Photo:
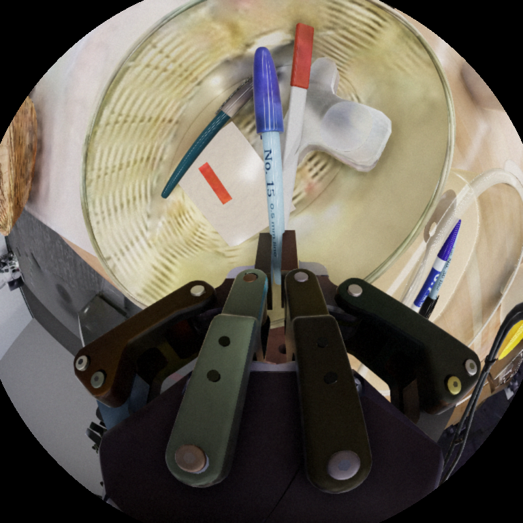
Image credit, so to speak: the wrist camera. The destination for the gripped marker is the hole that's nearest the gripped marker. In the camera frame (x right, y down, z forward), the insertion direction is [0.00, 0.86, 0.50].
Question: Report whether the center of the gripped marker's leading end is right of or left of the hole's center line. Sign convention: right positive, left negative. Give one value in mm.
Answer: -8.3

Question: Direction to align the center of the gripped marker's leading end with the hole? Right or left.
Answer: Right

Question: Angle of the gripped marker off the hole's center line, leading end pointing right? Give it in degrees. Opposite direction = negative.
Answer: 5.0

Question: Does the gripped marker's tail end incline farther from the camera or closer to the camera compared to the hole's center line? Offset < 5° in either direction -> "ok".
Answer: ok
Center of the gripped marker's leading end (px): (279, 283)
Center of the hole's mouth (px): (284, 348)
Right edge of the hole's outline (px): (290, 349)
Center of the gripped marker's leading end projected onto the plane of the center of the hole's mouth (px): (274, 346)
